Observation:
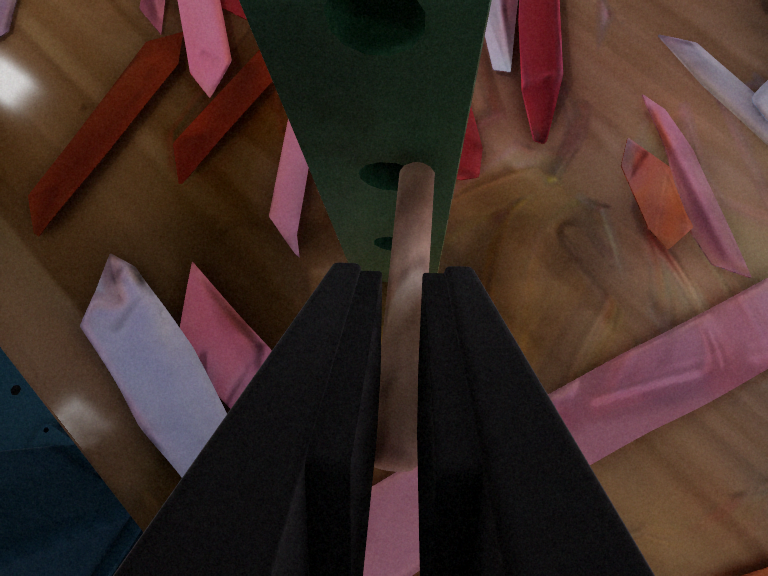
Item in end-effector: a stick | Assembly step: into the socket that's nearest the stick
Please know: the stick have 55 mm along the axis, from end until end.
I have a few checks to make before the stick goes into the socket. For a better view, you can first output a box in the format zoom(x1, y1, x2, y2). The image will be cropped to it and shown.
zoom(290, 60, 550, 320)
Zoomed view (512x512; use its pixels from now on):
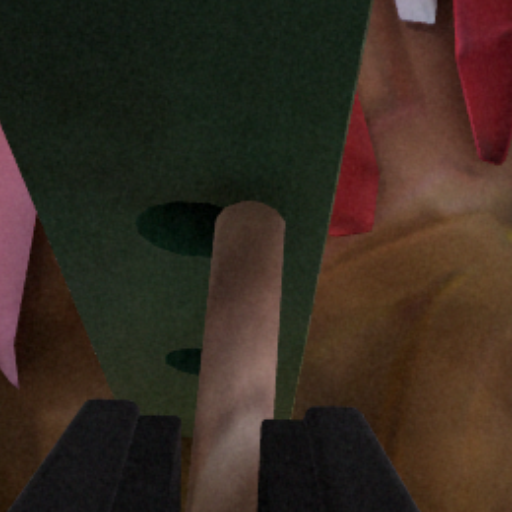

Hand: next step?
Tilt the stick's rear end 15° farther from the camera, pivoting on its leading end. Shift the stick 5.5 mm left and 8.3 mm farther from the camera. Then slide it straight in.

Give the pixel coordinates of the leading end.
x=250, y=221

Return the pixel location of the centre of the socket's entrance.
x=195, y=230

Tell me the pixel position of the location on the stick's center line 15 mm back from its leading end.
x=240, y=346

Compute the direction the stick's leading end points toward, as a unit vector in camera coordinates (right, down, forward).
[0.09, -0.87, 0.49]

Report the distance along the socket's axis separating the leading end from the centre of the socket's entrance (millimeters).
2.4

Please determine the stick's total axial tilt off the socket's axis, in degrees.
15
